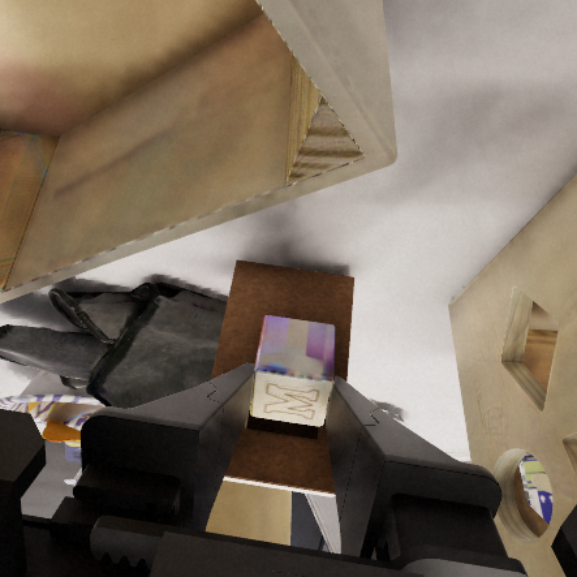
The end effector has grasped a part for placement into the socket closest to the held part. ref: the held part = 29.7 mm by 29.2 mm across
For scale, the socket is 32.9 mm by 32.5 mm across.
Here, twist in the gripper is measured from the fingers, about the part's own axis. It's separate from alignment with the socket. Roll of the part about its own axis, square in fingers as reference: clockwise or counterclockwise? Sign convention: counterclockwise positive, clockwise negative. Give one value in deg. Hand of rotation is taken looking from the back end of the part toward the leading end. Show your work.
Across its leading end, its midline runs from [254, 387] to [323, 397]
Square in the fingers, that would run from [254, 386] to [323, 397]
So it's rolled about 1° counterclockwise
Final answer: 1
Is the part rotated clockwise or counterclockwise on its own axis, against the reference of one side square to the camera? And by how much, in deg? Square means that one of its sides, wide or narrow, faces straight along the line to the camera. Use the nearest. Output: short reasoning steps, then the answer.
Across its leading end, its midline runs from [254, 387] to [323, 397]
Square to the camera, that would run from [255, 385] to [323, 399]
So it's rolled about 4° counterclockwise
Final answer: 4 deg counterclockwise
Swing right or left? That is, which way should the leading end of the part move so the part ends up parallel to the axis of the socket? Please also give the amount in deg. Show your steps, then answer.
Leading end at [289, 392]
30 mm back along its center line: [297, 345]
If it were straight, that would be at [294, 372]
The difference has a component of 4.4 px right
At about 2.65 px/mm, that's 4.4 / 2.65 = 1.7 mm
Its back end leans asin(1.7 / 30) = 3° that way, so its leading end points left
Final answer: 3 deg right
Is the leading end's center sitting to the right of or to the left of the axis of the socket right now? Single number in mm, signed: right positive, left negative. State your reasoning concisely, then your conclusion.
Leading end at [289, 392], socket at [287, 395]
Gap along the axis ≈ 7.2 mm
Pushed straight in, it lands at [288, 396]
Its miss has a component of 0.4 px right
Scale that way ≈ 2.27 px/mm
Offset = 0.4 / 2.27 = 0.2 mm
Final answer: 0.2
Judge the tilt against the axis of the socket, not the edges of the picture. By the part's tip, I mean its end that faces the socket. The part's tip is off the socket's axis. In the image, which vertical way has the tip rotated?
Down
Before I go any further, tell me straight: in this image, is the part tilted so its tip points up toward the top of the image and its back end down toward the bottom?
No
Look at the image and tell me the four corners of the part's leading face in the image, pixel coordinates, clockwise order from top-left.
[259, 360], [324, 369], [322, 428], [249, 417]
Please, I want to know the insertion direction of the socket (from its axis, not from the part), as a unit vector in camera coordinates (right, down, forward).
[-0.05, 0.48, 0.87]
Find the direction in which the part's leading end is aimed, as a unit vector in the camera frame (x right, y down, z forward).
[-0.10, 0.77, 0.63]
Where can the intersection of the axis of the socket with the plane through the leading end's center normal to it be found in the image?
[288, 391]
